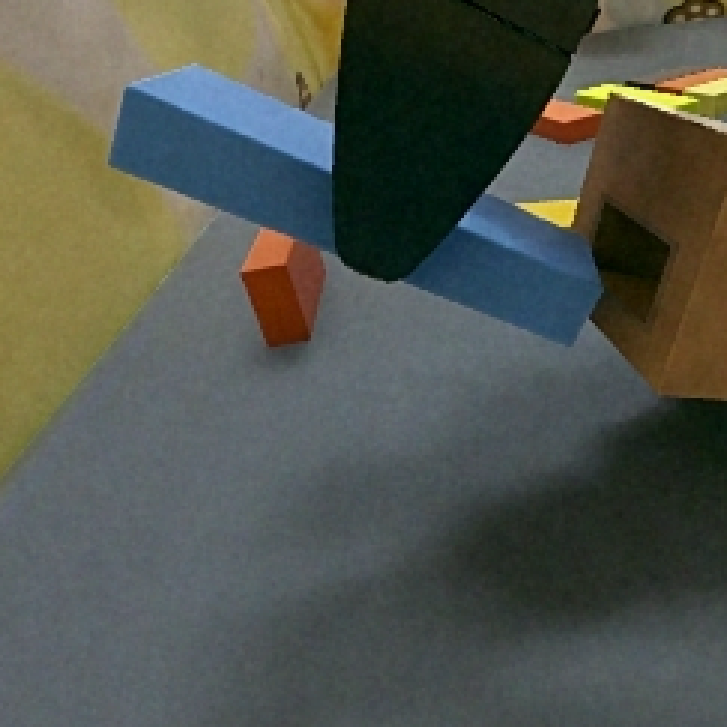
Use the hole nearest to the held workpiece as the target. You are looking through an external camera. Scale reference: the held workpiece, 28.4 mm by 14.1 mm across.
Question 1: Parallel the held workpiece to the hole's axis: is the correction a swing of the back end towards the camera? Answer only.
yes
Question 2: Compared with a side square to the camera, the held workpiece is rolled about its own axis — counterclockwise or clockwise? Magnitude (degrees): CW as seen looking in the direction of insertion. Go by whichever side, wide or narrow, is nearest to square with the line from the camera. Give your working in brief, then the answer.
Across its leading end, its midline runs from (565, 318) to (596, 260)
Square to the camera, that would run from (567, 321) to (593, 258)
So it's rolled about 19° clockwise
Final answer: 19° clockwise
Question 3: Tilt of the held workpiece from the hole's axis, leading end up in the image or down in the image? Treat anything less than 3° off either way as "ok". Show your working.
Leading end at (580, 290)
50 mm back along its center line: (342, 189)
If it were straight, that would be at (325, 255)
The difference has a component of 68.5 px up in the image
At about 5.56 px/mm, that's 68.5 / 5.56 = 12.3 mm
Its back end leans asin(12.3 / 50) = 14° that way, so its leading end points down in the image
Final answer: down
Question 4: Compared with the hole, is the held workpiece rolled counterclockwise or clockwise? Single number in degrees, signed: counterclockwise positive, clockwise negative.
-5
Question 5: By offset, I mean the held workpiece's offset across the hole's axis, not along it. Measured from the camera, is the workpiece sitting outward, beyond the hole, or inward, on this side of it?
Outward
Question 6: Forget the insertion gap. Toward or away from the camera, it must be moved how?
Toward the camera
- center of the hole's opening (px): (624, 258)
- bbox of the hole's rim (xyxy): [585, 200, 671, 325]
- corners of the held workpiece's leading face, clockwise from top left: (588, 237), (606, 288), (572, 350), (559, 291)
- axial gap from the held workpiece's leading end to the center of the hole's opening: 6.3 mm
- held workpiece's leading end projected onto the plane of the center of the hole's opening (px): (607, 293)
